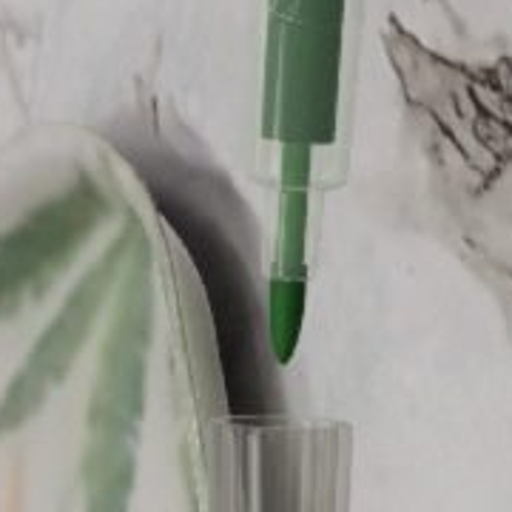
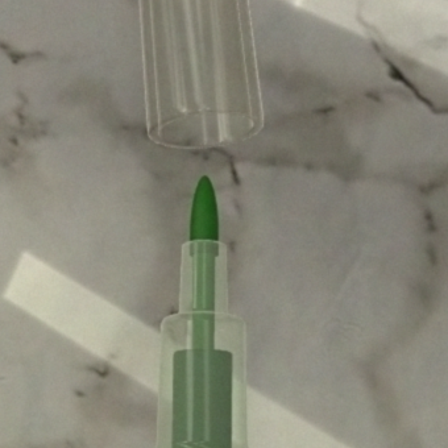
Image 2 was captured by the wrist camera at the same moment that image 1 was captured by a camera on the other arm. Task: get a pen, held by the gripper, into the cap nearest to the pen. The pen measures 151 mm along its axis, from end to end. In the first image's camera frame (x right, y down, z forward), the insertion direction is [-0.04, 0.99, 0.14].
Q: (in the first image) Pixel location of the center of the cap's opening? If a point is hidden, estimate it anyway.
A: (280, 422)
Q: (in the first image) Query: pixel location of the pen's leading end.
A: (282, 365)
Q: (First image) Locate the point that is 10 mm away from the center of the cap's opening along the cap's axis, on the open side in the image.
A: (284, 283)
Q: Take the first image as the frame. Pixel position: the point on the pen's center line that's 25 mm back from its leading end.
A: (306, 7)
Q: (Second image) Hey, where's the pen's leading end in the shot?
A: (205, 175)
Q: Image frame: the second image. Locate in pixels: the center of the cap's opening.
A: (206, 130)
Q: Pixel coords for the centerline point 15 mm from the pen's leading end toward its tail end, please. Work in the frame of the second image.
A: (203, 341)
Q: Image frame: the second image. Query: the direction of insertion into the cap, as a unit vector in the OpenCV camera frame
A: [-0.10, -0.98, 0.16]
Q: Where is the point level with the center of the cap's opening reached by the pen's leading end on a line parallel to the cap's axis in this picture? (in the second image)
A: (200, 130)
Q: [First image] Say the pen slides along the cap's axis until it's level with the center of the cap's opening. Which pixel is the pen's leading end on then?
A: (281, 423)
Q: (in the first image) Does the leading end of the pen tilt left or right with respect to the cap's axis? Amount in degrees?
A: left, 2 degrees
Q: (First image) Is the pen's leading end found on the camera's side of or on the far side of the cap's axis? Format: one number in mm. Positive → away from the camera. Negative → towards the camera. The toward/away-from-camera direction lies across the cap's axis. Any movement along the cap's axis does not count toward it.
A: -0.5
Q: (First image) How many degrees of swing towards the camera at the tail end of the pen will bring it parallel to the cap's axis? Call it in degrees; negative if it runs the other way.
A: -6
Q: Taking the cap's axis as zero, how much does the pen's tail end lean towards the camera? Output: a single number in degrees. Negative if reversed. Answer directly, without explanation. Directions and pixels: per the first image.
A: +6
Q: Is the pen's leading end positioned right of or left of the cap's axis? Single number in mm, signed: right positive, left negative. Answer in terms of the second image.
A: -0.5
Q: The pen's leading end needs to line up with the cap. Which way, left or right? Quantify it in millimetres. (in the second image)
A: right, 0.5 mm
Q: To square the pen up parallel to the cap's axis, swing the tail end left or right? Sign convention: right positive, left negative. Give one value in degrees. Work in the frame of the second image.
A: +6
